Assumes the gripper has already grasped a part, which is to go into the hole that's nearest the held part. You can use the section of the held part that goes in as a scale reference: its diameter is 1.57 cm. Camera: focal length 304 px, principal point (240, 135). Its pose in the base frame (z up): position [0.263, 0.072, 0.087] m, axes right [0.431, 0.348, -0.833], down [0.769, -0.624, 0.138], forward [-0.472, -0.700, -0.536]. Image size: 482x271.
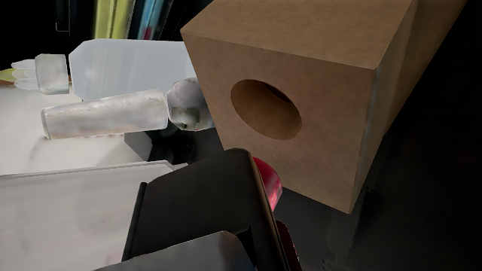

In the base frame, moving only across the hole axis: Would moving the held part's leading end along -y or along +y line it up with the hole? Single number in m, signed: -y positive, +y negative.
-0.0092
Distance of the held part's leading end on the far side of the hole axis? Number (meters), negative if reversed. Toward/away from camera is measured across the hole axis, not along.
0.0095
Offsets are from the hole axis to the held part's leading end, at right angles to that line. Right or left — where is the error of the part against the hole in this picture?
Right
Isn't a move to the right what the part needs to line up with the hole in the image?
No
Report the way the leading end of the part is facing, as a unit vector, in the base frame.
[-0.52, 0.14, -0.84]
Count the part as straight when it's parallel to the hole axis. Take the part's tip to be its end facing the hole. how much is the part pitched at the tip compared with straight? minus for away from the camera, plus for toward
-8°
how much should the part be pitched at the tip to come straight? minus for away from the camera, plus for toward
+8°
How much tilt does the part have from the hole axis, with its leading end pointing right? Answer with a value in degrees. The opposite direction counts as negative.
3
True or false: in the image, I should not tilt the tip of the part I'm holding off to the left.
False
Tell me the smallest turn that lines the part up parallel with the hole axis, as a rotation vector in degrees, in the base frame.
[8, 3, -4]
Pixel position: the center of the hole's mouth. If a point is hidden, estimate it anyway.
(264, 111)
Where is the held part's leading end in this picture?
(258, 174)
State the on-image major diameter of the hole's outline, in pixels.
82
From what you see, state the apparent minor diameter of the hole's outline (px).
47
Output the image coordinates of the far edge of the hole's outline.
(254, 130)
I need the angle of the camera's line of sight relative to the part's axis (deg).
57
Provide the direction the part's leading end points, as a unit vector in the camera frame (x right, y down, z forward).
[0.53, -0.60, 0.60]
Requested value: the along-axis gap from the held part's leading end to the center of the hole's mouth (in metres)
0.0086
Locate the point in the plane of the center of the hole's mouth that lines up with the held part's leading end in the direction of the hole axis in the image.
(276, 146)
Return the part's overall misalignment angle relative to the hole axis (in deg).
9
